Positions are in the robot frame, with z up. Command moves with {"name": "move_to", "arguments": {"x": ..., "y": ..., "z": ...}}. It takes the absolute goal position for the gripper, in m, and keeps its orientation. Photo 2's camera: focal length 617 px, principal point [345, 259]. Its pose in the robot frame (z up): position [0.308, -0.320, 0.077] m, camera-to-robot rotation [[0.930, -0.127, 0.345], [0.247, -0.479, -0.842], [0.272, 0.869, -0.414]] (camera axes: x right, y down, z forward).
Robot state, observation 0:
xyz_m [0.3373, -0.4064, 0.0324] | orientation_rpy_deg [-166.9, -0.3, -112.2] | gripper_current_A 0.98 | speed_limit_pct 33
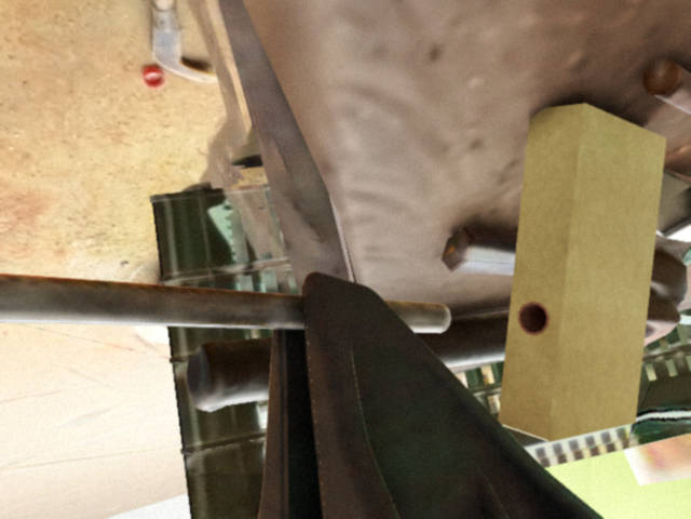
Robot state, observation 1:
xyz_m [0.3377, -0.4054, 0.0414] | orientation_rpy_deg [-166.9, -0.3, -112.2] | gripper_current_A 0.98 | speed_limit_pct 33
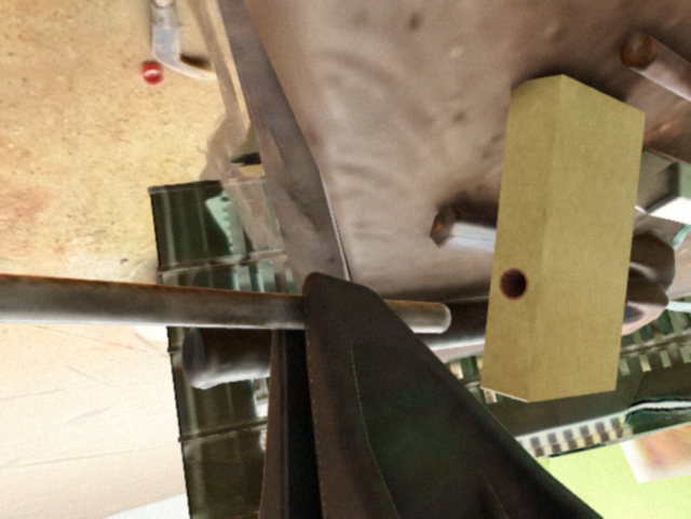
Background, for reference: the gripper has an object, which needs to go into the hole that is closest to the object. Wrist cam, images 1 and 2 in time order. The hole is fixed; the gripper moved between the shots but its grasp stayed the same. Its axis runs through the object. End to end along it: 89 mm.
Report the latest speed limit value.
33%
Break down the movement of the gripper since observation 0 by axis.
[0.0004, 0.0010, 0.0090]
